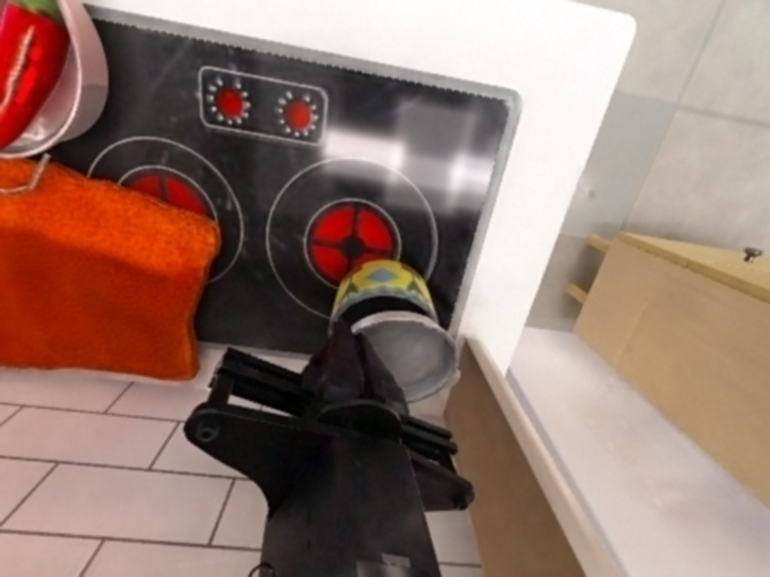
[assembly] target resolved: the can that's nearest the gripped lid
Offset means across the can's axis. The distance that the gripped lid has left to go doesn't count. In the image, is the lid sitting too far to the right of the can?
Yes
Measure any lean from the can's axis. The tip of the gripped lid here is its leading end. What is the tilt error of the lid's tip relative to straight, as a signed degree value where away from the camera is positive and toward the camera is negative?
-13°
